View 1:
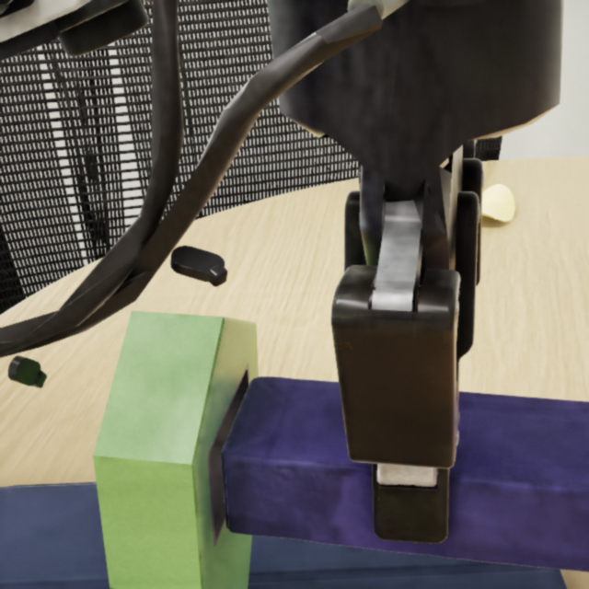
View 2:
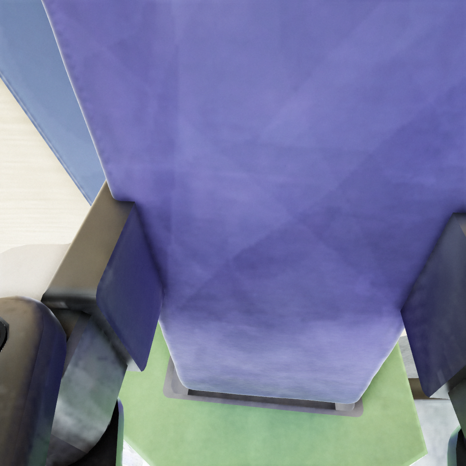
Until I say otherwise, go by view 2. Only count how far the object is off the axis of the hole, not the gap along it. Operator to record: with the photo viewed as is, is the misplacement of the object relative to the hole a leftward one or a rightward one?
Rightward
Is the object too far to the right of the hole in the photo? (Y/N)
Y
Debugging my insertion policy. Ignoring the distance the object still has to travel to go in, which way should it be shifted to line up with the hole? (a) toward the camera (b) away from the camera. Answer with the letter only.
b
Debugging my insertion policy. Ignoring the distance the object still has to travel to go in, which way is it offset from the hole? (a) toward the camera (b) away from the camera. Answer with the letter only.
a
